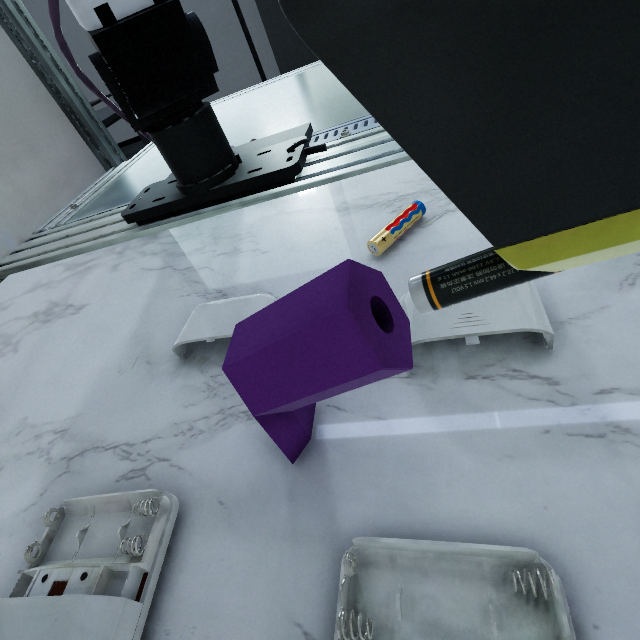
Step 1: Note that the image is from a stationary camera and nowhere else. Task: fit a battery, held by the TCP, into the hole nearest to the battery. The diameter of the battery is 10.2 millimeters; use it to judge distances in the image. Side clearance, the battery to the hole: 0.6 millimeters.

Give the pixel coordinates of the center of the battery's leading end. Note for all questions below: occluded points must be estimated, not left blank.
(414, 296)
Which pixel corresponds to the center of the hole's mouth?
(382, 314)
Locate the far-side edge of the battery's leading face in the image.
(418, 294)
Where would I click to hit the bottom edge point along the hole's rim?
(391, 333)
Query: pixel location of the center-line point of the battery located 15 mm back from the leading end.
(474, 276)
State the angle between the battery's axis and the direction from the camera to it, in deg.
77
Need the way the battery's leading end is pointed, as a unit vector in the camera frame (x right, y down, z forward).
[-0.83, 0.29, 0.47]
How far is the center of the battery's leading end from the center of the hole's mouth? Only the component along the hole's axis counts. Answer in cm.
1.08 cm
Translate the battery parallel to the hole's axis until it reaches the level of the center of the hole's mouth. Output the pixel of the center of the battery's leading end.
(378, 312)
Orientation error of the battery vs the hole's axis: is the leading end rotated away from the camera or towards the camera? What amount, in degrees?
5 degrees towards
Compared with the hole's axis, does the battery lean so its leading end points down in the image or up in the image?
up
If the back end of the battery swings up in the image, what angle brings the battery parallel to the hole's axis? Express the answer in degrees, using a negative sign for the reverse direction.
+6
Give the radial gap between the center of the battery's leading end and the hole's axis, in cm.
0.19
